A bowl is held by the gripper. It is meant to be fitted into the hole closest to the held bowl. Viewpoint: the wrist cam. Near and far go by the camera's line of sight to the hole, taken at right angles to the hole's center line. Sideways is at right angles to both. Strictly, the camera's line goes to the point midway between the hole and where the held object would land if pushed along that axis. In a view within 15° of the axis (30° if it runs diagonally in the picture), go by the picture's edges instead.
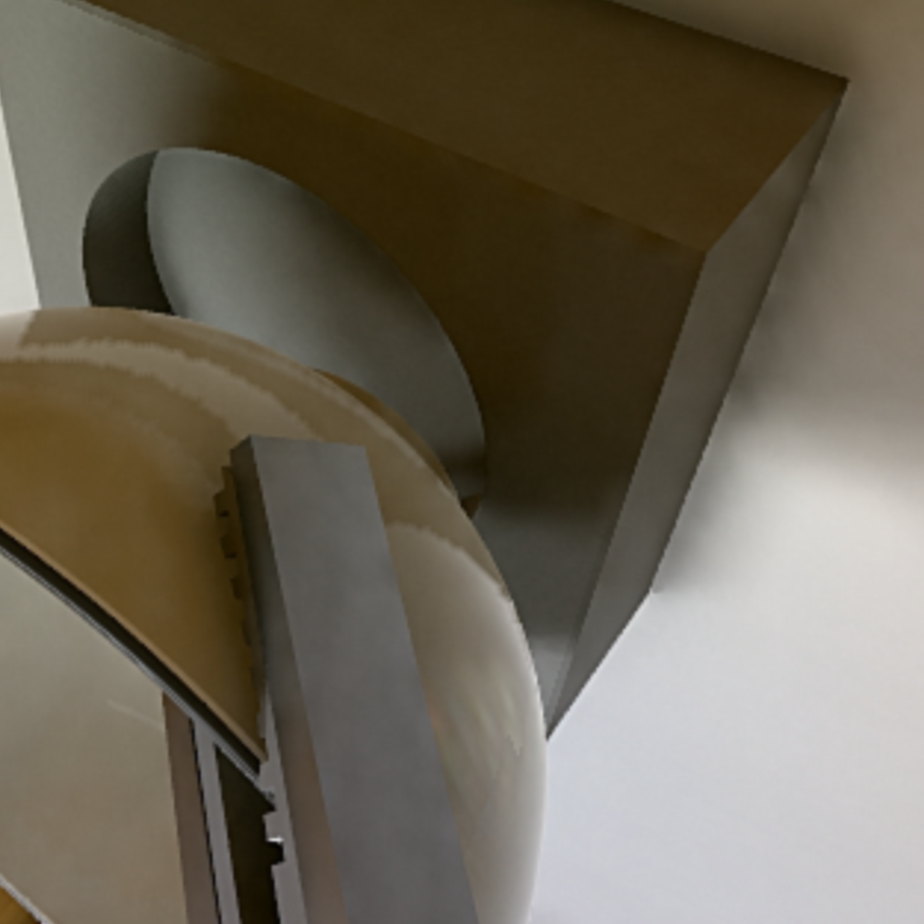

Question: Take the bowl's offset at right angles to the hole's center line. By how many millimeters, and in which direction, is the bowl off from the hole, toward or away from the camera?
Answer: 13 mm toward the camera
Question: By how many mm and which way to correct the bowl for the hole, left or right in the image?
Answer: 19 mm left
